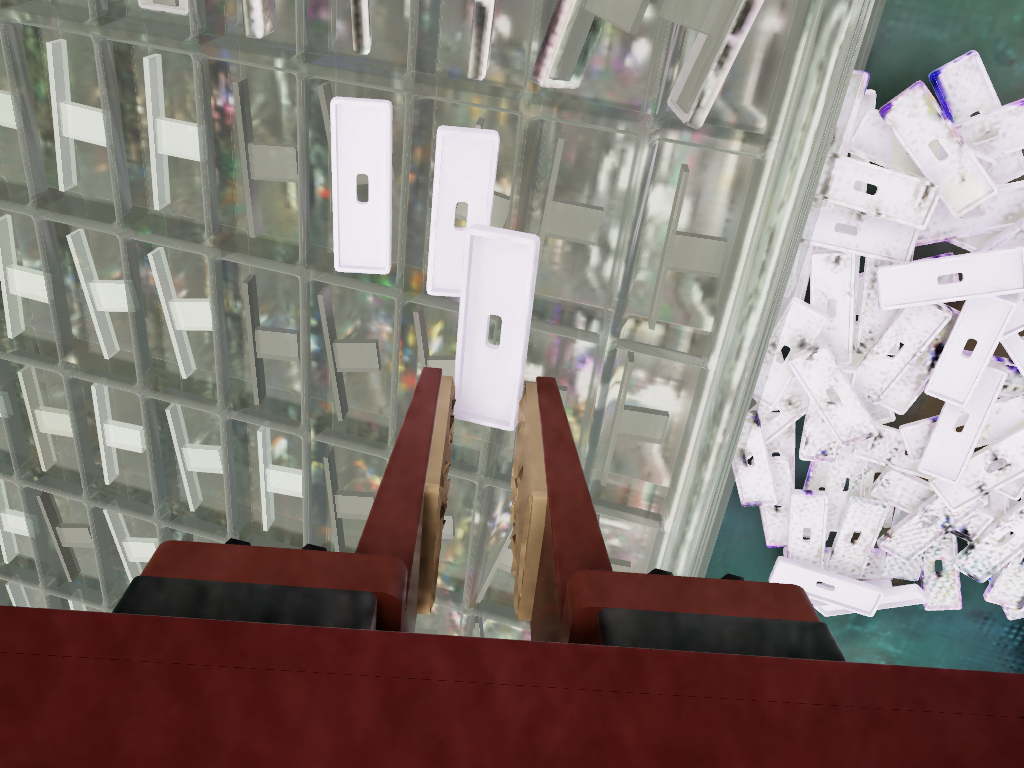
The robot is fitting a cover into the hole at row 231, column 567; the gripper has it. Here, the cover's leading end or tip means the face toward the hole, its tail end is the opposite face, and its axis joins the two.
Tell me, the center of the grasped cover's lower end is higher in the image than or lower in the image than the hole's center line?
Lower
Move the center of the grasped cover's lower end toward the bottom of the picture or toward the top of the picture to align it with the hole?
Up
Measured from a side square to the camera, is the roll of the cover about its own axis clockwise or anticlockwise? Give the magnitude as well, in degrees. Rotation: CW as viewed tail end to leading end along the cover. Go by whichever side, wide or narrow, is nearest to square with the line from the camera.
27° anticlockwise
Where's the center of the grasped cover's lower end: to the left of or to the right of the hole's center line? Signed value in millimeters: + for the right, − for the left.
-5.9
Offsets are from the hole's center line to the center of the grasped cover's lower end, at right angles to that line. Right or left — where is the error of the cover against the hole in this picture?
Left
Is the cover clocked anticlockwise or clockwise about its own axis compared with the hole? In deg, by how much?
1° anticlockwise
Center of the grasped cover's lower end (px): (496, 328)
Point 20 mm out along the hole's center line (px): (544, 267)
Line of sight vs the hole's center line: 22°
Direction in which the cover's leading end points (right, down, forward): [0.26, -0.44, 0.86]
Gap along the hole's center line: 30.9 mm
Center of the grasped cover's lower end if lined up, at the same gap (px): (530, 290)
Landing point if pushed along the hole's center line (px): (537, 265)
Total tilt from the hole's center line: 2°
